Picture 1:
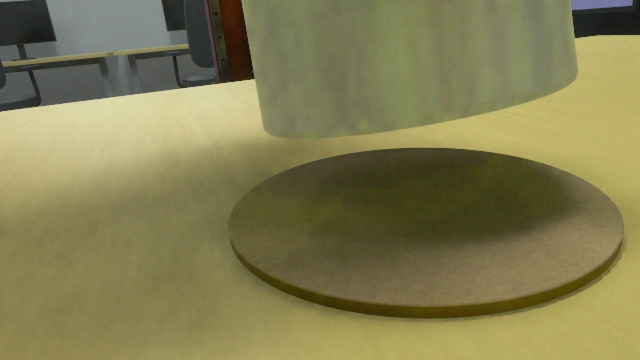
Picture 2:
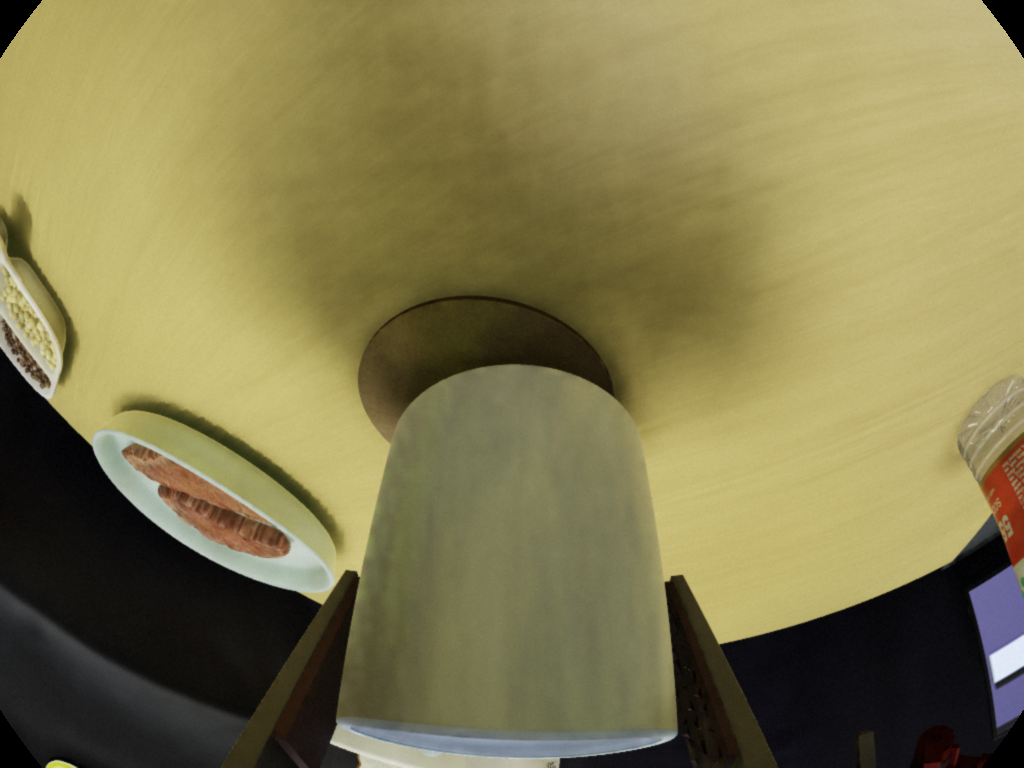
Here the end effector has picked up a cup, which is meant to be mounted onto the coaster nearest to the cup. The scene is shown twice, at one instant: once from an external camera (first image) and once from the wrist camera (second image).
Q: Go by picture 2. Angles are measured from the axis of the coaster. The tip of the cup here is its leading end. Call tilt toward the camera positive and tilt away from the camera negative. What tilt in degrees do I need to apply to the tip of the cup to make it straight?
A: +7.3°

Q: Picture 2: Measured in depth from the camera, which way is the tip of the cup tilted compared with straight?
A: Away from the camera

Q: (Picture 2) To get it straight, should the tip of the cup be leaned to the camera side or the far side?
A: Lean it 7.3° to the camera side.

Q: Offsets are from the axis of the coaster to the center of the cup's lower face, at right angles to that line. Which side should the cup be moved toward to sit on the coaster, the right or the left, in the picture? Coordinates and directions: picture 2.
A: left

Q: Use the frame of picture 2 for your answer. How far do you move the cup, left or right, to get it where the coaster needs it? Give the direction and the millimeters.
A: 15.0 mm left

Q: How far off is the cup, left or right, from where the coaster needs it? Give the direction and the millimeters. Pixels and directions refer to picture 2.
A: 15.0 mm right

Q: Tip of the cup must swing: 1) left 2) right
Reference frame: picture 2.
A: 2
